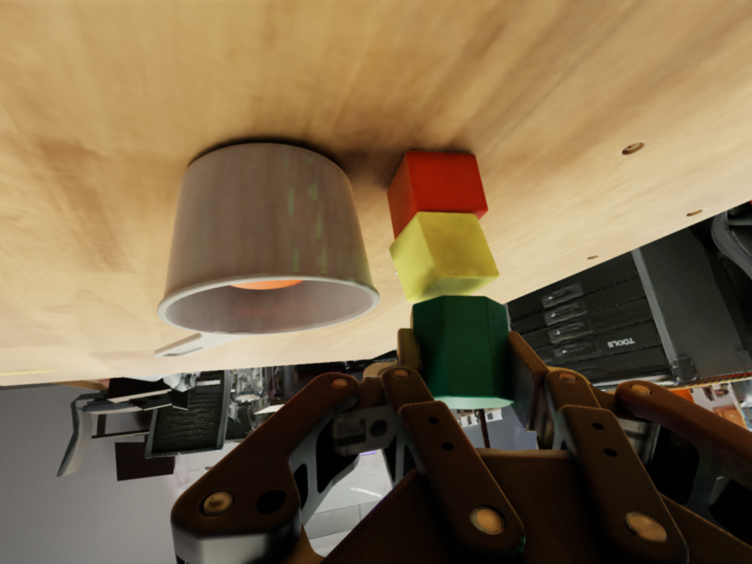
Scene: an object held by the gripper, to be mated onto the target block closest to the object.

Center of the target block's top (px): (451, 291)
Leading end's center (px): (455, 311)
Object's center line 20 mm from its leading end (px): (458, 358)
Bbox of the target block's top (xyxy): [406, 277, 502, 304]
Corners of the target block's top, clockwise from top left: (406, 304), (440, 278), (502, 277), (460, 301)
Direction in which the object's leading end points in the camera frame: [0.02, -0.92, 0.40]
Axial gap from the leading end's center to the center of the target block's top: 8.8 mm
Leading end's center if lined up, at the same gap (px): (455, 311)
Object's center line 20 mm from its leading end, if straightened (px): (465, 358)
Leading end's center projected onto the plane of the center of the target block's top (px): (452, 291)

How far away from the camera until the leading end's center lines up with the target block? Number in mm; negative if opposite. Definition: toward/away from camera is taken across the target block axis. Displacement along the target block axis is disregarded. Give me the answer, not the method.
0.7

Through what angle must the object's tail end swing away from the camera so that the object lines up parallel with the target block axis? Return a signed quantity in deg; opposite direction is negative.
7

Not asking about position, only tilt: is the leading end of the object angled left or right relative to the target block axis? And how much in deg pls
7° right

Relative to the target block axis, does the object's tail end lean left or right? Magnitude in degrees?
7° left
